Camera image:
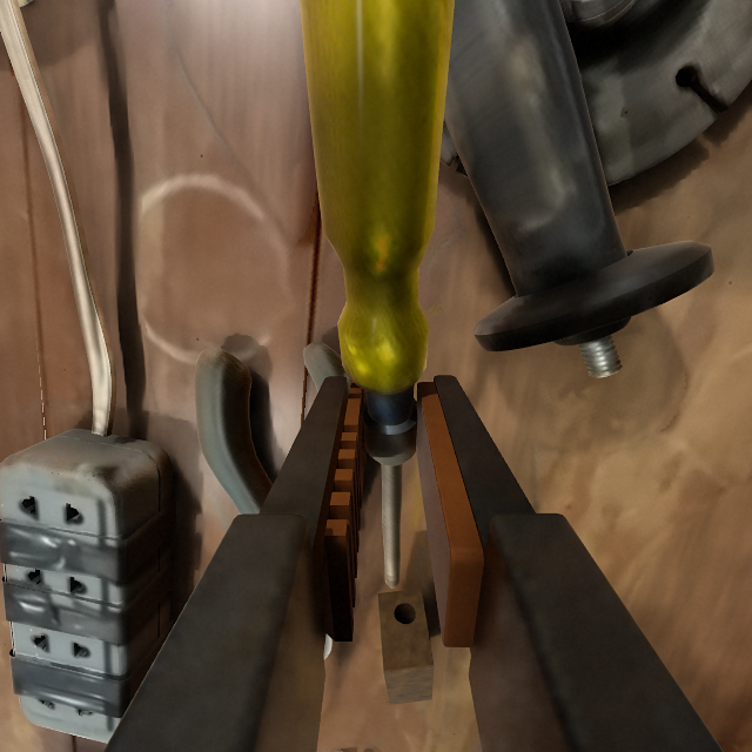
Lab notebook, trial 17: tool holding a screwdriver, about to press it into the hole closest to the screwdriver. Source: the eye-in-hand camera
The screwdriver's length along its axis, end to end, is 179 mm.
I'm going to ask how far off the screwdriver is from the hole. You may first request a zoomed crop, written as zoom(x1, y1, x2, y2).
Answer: zoom(320, 530, 450, 660)
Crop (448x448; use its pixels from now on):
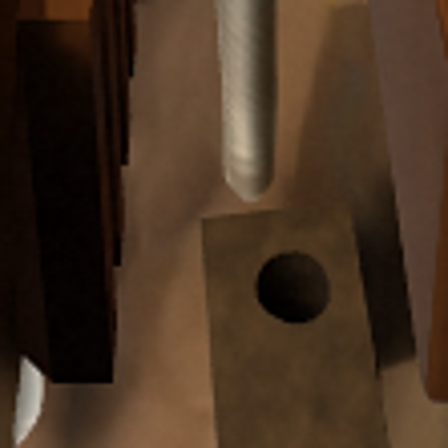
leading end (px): (250, 193)
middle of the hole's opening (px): (293, 288)
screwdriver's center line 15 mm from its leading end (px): (251, 125)
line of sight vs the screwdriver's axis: 21°
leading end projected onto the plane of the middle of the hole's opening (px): (253, 225)

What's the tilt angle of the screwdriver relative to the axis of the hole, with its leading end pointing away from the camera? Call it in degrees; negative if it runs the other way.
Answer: 3

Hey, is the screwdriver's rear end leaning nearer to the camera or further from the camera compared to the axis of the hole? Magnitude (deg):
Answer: 3° nearer

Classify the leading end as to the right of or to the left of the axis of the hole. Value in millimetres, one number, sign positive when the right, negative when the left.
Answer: -3.3

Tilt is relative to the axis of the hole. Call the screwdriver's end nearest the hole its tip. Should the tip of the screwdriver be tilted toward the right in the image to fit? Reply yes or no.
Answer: yes

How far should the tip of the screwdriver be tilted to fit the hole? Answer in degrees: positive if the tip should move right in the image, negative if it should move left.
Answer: +3°

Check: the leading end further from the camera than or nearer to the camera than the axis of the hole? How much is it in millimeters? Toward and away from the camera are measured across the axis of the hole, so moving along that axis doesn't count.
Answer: 5.9 mm further

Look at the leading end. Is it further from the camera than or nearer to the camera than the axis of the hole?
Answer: further
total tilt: 4°
